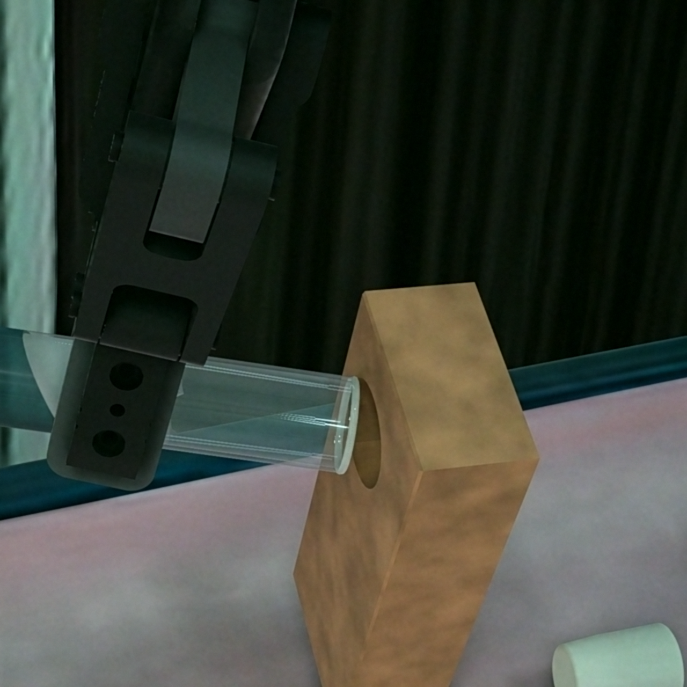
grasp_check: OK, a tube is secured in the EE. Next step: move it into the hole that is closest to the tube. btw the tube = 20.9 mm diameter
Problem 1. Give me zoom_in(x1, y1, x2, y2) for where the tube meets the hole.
zoom_in(110, 220, 450, 560)
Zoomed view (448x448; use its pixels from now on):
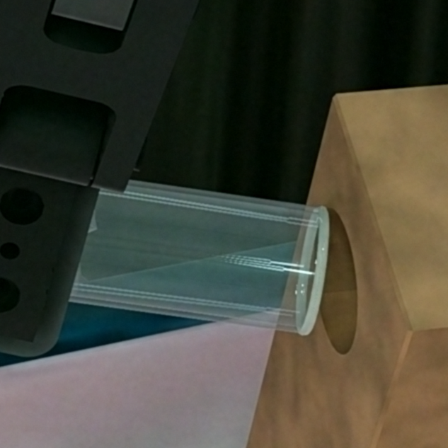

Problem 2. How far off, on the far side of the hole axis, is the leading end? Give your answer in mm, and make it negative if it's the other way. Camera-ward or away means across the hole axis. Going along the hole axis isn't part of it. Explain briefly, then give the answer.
Leading end at (317, 270), hole at (335, 280)
Gap along the axis ≈ 3.7 mm
Pushed straight in, it lands at (339, 268)
Its miss has a component of 5.2 px toward the camera
Scale that way ≈ 1.72 px/mm
Offset = 5.2 / 1.72 = 3.0 mm
Final answer: -3.0

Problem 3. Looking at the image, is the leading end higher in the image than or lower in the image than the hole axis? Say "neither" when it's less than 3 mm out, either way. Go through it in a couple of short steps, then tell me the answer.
Leading end at (317, 270), hole at (335, 280)
Gap along the axis ≈ 3.7 mm
Pushed straight in, it lands at (339, 268)
Its miss has a component of 11.7 px up in the image
Scale that way ≈ 6.24 px/mm
Offset = 11.7 / 6.24 = 1.9 mm
Final answer: neither

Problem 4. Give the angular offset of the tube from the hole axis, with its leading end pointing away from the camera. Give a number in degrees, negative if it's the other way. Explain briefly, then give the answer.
If it were straight, the tube would be seen about 74° from end-on
It's seen about 83° from end-on
Its back end leans 83 - 74 = 9° away from the camera, so its leading end points toward the camera
Final answer: -9

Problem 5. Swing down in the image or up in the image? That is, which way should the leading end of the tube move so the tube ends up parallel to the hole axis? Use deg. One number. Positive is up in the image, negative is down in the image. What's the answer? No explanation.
+14

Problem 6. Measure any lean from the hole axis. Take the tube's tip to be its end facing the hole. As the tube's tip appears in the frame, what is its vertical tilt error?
Tip tilted down

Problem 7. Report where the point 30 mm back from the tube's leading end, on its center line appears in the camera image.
(130, 244)

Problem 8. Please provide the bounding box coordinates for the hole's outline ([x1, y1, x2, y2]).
[314, 207, 357, 354]

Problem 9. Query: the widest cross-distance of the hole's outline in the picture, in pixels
148 px

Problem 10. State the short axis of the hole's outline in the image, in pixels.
41 px

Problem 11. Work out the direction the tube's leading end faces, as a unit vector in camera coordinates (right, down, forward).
[0.98, 0.14, 0.12]

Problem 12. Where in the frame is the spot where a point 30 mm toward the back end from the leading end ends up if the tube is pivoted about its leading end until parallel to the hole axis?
(133, 289)

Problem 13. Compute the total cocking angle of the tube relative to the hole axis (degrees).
16 deg
